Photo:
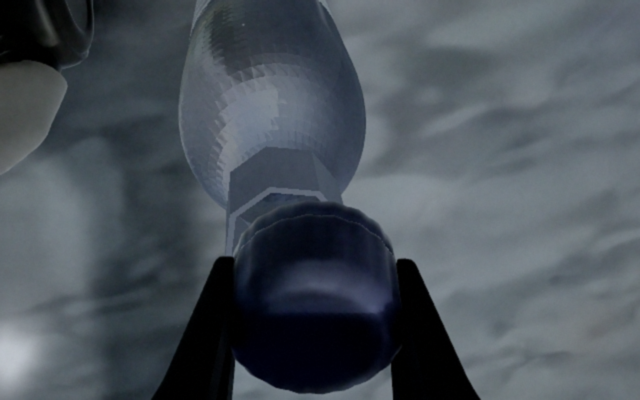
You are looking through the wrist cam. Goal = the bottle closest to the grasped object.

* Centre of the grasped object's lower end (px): (314, 259)
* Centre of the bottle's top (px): (286, 240)
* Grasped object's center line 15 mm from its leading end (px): (315, 309)
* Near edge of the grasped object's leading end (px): (305, 196)
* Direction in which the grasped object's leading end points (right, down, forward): [-0.02, -0.58, 0.81]
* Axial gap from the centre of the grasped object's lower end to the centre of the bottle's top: 12.5 mm
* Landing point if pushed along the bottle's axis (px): (308, 228)
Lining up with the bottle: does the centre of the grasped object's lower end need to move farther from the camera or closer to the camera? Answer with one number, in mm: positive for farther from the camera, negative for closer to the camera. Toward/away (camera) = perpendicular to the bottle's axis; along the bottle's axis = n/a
2.4
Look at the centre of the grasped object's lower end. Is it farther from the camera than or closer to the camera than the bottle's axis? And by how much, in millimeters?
2.4 mm closer
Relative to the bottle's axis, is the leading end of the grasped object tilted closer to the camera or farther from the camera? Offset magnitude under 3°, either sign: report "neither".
Closer
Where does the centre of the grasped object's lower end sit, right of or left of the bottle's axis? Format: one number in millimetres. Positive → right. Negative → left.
5.4
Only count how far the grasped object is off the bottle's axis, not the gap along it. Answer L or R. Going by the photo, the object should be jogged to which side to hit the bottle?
L
